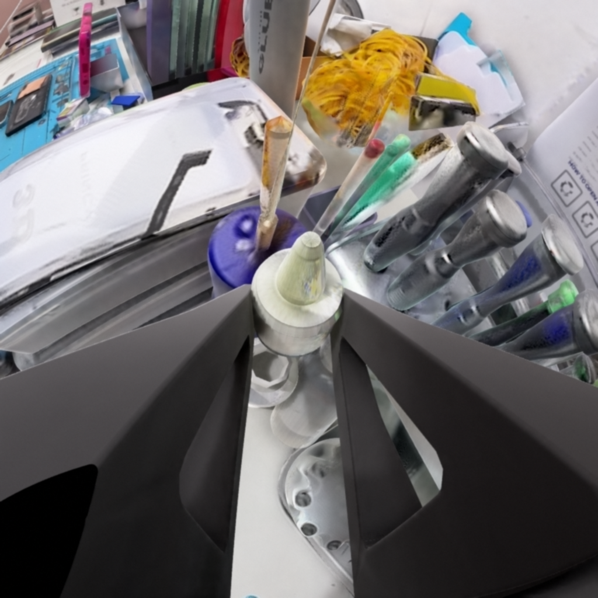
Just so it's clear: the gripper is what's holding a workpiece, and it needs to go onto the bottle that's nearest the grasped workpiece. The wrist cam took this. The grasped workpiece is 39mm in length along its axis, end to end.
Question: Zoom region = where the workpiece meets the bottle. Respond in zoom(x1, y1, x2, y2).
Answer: zoom(170, 120, 440, 390)
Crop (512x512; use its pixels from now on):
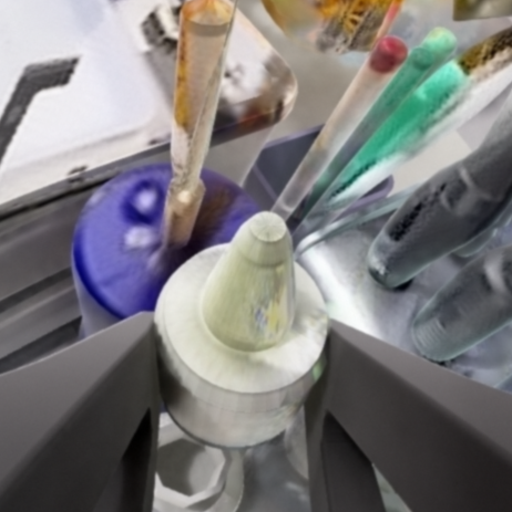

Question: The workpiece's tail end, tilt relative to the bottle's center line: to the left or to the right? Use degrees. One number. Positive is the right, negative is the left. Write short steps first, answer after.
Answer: Leading end at (229, 380)
30 mm back along its center line: (249, 274)
If it were straight, that would be at (274, 304)
The difference has a component of 23.3 px to the left
At about 9.29 px/mm, that's 23.3 / 9.29 = 2.5 mm
Its tail end leans asin(2.5 / 30) = 5° that way, so its leading end points to the right
=> -5

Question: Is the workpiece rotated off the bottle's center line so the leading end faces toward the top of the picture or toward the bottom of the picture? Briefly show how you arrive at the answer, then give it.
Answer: Leading end at (229, 380)
30 mm back along its center line: (249, 274)
If it were straight, that would be at (274, 304)
The difference has a component of 29.8 px toward the top of the picture
At about 8.57 px/mm, that's 29.8 / 8.57 = 3.5 mm
Its tail end leans asin(3.5 / 30) = 7° that way, so its leading end points toward the bottom of the picture
=> Down

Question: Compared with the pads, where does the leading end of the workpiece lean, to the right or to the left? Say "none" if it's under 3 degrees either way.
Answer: none

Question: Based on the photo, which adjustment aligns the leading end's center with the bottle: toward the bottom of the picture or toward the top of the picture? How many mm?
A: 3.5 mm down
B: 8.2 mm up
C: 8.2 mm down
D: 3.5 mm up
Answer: C

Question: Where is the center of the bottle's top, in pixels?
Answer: (188, 460)

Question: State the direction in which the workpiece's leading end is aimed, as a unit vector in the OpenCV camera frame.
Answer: [-0.09, 0.44, 0.89]

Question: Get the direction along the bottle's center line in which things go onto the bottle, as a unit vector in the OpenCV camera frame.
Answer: [-0.18, 0.33, 0.93]

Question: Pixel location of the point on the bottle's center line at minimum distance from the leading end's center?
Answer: (206, 432)

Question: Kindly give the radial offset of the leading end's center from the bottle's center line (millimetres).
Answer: 8.9 mm
